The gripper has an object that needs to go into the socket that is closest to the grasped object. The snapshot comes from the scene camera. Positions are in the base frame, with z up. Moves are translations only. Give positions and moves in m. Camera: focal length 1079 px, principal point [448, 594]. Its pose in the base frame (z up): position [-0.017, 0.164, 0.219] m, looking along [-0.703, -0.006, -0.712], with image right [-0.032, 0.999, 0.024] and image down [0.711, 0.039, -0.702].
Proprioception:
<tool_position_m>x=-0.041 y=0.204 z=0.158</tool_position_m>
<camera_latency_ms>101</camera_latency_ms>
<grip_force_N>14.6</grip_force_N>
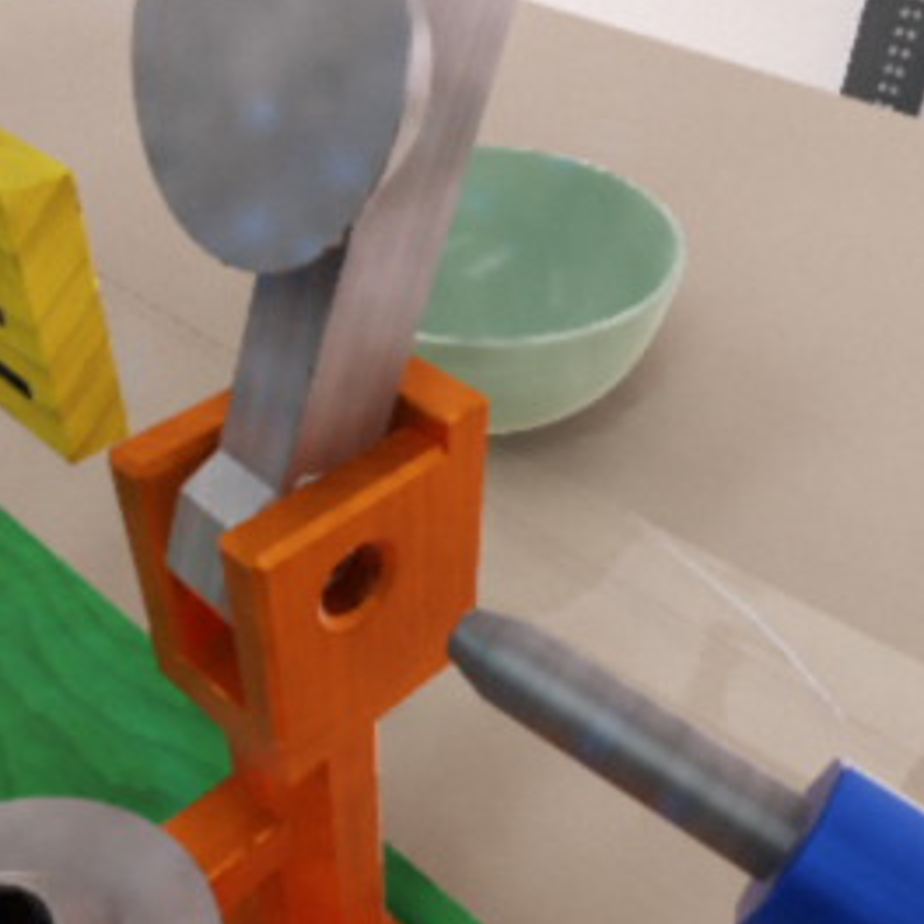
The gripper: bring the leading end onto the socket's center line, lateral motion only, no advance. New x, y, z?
x=-0.042 y=0.205 z=0.152

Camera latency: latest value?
101 ms

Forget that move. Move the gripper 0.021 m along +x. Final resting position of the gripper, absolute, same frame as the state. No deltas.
x=-0.020 y=0.204 z=0.158
